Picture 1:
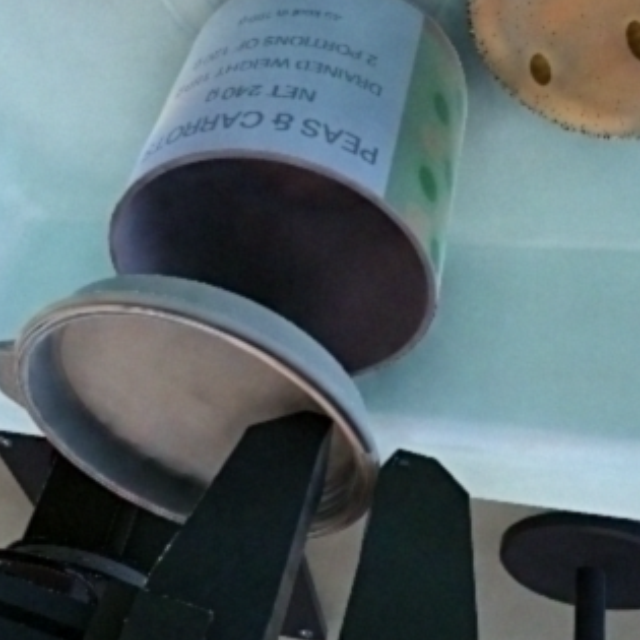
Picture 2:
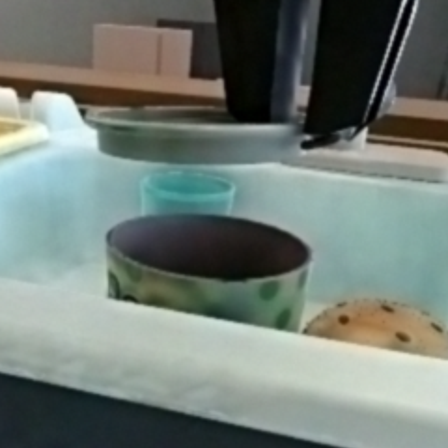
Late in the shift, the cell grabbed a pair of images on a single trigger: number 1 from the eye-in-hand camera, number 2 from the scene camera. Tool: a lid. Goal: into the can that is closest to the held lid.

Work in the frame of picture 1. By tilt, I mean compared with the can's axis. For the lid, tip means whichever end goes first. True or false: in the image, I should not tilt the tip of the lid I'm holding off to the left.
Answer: False
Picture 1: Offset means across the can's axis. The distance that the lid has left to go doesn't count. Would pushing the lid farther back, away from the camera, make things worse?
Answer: Yes
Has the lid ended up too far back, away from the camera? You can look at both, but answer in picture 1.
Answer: Yes
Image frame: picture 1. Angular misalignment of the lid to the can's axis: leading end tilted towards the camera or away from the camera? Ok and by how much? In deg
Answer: 1.0 degrees away
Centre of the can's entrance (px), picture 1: (265, 280)
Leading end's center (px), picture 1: (202, 394)
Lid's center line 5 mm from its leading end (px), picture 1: (192, 416)
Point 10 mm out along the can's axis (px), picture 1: (252, 320)
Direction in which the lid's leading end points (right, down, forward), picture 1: [0.36, -0.72, 0.59]
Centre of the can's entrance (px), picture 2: (208, 242)
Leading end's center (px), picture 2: (200, 149)
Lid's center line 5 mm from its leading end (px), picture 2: (201, 130)
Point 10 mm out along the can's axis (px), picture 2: (212, 209)
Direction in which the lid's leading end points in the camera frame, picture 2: [-0.01, 0.90, 0.43]
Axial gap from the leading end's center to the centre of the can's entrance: 27 mm
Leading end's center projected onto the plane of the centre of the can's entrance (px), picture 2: (192, 240)
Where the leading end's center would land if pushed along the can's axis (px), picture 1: (240, 280)
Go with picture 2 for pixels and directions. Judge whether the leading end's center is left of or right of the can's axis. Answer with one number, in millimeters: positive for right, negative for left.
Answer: -5
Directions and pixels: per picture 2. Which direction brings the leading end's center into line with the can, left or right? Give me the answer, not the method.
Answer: Right
